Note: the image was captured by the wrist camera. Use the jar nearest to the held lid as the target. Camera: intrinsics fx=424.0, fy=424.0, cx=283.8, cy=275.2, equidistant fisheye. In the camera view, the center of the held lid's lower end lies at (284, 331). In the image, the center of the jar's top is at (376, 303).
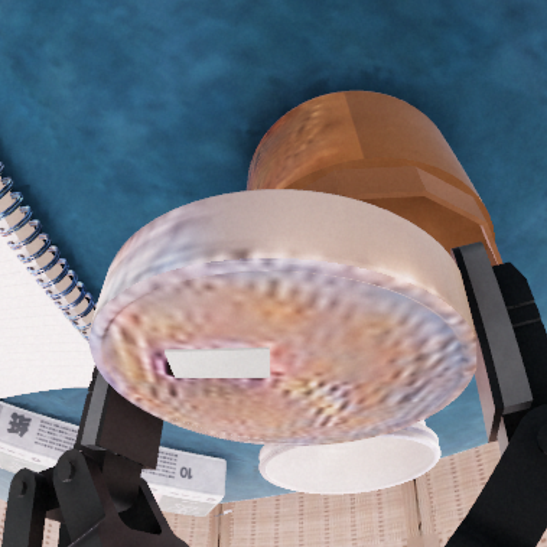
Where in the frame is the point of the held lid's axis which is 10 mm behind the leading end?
(283, 369)
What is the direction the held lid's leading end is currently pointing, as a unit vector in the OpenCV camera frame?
[0.04, -0.76, 0.64]
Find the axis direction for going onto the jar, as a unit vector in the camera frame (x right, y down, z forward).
[0.01, -0.71, 0.71]
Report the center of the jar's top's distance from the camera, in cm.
12.0 cm
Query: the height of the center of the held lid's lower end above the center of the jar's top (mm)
17.6 mm
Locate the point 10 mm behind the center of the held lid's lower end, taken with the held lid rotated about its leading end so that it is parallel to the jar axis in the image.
(284, 367)
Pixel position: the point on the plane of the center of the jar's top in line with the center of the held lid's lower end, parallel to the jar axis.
(285, 277)
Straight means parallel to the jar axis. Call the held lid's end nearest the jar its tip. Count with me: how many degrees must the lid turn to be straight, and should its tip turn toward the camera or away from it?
5 degrees, away from the camera.
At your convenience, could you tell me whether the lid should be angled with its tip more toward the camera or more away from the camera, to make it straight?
Away
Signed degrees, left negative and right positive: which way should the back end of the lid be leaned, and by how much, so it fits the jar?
+2°
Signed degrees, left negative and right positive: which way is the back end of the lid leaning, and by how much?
-2°
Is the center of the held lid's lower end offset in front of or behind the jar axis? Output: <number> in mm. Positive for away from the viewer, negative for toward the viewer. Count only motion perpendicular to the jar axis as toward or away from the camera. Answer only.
-13.8
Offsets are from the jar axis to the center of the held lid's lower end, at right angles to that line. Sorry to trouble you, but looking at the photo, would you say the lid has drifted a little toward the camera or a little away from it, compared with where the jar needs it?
toward
